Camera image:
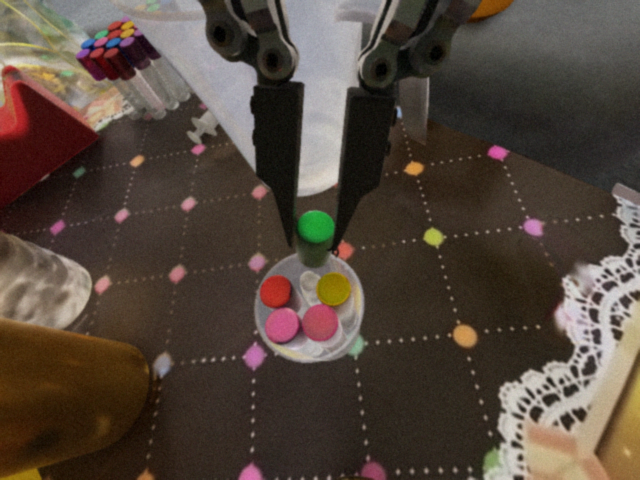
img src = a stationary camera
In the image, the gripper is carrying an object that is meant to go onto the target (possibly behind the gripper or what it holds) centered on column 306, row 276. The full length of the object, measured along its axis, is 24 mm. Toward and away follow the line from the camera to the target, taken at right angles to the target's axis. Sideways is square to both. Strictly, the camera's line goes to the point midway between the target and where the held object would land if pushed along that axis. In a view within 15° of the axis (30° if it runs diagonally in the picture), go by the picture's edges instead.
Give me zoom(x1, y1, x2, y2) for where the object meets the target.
zoom(280, 200, 380, 300)
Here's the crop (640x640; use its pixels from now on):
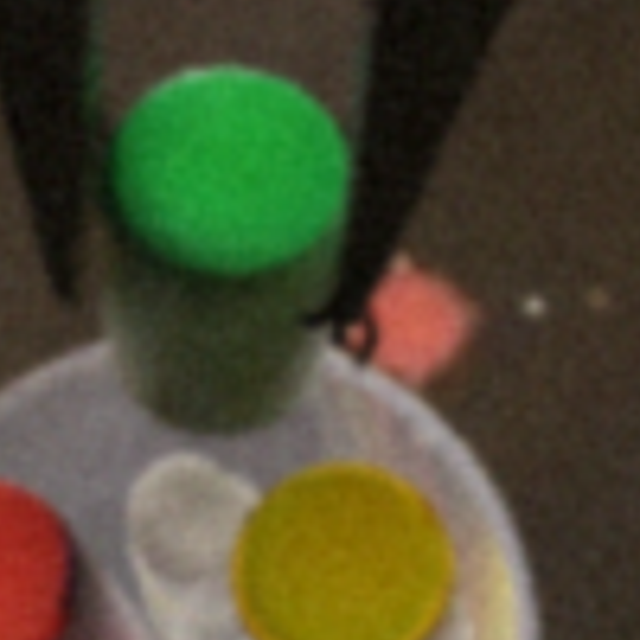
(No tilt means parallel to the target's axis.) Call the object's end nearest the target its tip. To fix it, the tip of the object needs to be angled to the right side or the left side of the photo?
It needs to be angled to the right side.
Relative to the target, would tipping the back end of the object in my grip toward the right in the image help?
No
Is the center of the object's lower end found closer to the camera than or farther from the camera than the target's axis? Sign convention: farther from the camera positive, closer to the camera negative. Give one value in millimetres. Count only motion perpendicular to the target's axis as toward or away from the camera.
3.1
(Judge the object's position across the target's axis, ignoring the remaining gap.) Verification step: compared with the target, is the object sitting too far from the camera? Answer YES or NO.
YES
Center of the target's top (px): (172, 491)
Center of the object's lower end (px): (217, 333)
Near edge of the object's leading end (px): (267, 426)
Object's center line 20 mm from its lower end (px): (226, 197)
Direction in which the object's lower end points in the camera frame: [-0.05, 0.47, 0.88]
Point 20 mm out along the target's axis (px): (114, 399)
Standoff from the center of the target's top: 15.2 mm
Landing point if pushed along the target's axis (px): (251, 408)
